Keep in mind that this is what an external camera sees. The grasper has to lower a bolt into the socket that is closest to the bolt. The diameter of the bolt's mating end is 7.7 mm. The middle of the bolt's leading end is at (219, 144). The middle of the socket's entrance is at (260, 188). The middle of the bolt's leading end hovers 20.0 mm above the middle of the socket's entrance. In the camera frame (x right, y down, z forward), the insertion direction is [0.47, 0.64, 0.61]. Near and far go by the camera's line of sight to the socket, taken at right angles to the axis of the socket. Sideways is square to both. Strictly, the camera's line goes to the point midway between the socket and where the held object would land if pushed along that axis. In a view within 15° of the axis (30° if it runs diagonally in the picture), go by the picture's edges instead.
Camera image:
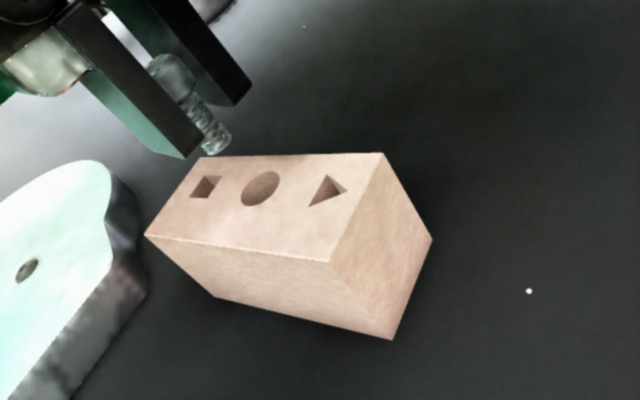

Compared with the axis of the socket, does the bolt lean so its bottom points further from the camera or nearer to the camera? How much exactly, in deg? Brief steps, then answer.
Bottom at (219, 144)
20 mm back along its center line: (167, 83)
If it were straight, that would be at (168, 83)
The difference has a component of 0.8 px further from the camera
At about 1.39 px/mm, that's 0.8 / 1.39 = 0.6 mm
Its tail end leans asin(0.6 / 20) = 2° that way, so its bottom points nearer to the camera
=> Nearer, 2°
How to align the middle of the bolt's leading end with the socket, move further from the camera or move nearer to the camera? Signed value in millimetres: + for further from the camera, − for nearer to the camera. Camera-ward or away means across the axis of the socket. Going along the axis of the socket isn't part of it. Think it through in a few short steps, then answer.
Bottom at (219, 144), socket at (260, 188)
Gap along the axis ≈ 20.0 mm
Pushed straight in, it lands at (261, 194)
Its miss has a component of 5.6 px nearer to the camera
Scale that way ≈ 1.93 px/mm
Offset = 5.6 / 1.93 = 2.9 mm
=> +2.9
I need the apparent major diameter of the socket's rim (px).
46 px
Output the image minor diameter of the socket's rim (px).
25 px
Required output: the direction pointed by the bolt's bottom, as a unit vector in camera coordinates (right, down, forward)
[0.49, 0.65, 0.59]
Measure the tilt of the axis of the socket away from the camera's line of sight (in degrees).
58°
